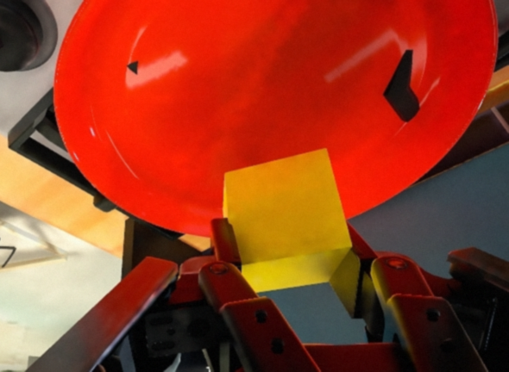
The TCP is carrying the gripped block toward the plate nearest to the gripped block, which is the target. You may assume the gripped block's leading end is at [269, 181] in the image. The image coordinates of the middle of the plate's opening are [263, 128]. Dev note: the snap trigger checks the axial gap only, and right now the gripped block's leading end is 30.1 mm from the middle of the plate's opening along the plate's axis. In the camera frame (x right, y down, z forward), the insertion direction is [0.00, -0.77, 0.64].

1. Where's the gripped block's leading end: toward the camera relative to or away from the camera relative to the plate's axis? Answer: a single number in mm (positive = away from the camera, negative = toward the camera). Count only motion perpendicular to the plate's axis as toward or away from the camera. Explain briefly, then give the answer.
Leading end at [269, 181], plate at [263, 128]
Gap along the axis ≈ 30.1 mm
Pushed straight in, it lands at [260, 131]
Its miss has a component of 2.4 px away from the camera
Scale that way ≈ 1.62 px/mm
Offset = 2.4 / 1.62 = 1.5 mm
Answer: 1.5

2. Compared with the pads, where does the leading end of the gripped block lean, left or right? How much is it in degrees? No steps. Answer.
0°

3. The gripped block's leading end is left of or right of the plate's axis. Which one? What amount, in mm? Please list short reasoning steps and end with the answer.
Leading end at [269, 181], plate at [263, 128]
Gap along the axis ≈ 30.1 mm
Pushed straight in, it lands at [260, 131]
Its miss has a component of 3.2 px left
Scale that way ≈ 2.28 px/mm
Offset = 3.2 / 2.28 = 1.4 mm
Answer: Left, 1.4 mm

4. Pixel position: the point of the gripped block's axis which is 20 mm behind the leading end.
[276, 224]

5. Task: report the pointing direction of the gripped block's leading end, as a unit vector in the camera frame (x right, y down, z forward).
[-0.01, -0.82, 0.57]

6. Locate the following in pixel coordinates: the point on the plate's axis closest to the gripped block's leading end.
[272, 178]

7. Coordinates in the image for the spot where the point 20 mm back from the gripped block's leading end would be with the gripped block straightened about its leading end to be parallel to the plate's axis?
[276, 222]
